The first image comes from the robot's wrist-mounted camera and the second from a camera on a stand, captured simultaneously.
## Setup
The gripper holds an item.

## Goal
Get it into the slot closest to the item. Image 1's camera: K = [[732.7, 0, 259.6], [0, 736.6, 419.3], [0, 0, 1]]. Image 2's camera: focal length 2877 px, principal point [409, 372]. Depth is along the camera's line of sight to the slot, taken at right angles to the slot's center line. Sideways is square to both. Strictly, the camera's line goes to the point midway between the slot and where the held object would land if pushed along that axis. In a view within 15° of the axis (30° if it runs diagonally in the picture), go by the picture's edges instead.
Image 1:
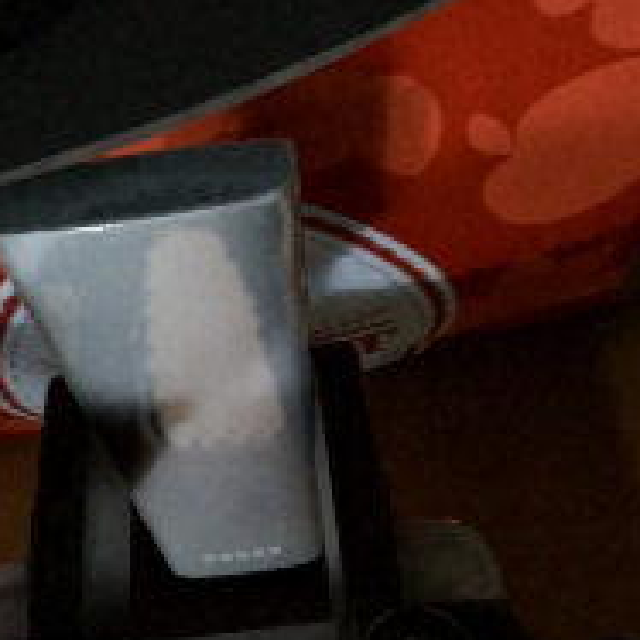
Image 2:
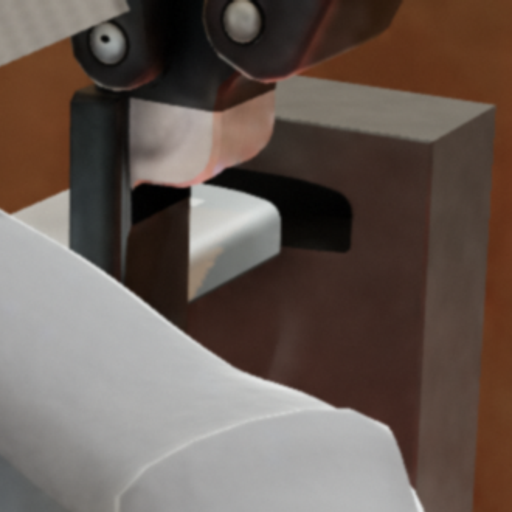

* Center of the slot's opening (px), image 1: [225, 568]
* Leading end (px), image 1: [246, 549]
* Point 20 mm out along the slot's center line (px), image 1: [209, 530]
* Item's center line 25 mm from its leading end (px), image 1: [229, 494]
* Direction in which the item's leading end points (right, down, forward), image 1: [0.10, 0.53, 0.84]
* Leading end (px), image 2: [187, 212]
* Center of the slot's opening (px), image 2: [253, 206]
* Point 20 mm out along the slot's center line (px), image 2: [191, 240]
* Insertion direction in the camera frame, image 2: [0.39, -0.29, 0.87]
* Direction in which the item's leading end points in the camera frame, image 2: [0.40, -0.28, 0.87]
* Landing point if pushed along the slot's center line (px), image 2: [218, 196]
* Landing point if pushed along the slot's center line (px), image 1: [252, 568]
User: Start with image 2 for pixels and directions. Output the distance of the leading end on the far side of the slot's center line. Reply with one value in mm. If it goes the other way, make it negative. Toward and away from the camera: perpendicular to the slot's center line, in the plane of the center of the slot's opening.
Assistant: 4.4
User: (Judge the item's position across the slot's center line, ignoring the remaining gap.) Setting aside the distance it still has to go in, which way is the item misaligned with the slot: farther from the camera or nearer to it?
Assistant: Farther
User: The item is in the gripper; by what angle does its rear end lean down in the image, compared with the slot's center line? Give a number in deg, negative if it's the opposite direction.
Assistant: -1
